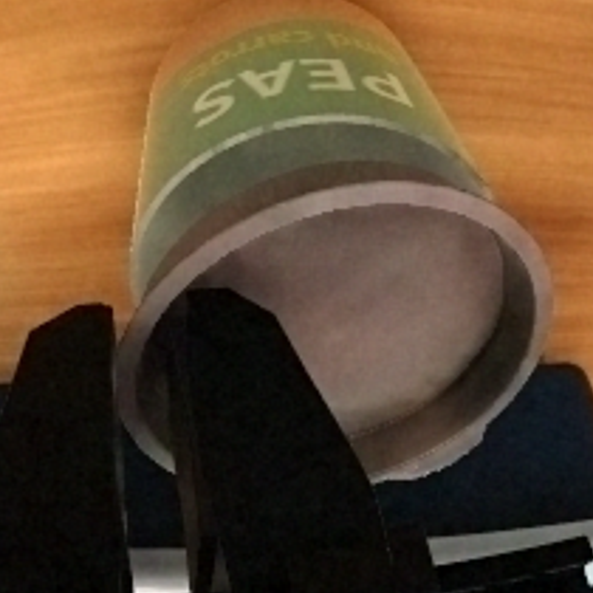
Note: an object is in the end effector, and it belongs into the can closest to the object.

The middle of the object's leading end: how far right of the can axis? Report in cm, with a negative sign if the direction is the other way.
0.0

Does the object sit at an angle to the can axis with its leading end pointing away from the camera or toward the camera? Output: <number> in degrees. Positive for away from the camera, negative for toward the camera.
1

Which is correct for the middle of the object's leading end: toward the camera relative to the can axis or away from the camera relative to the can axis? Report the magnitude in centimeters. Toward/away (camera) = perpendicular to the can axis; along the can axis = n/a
0.0 cm

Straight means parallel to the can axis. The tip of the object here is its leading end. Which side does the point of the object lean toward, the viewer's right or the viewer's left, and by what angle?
The viewer's left, 7°

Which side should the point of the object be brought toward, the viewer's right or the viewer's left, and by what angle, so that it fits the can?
The viewer's right, 7°

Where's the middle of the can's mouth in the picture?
(321, 283)

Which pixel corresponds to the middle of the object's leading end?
(329, 328)

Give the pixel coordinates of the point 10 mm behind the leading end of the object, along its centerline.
(346, 378)

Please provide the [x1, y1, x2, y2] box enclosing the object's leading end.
[136, 159, 503, 439]

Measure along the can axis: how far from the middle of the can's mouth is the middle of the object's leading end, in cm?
1.0 cm

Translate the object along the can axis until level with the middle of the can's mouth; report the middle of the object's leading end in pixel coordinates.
(322, 284)

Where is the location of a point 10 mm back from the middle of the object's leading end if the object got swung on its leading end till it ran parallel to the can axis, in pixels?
(337, 380)
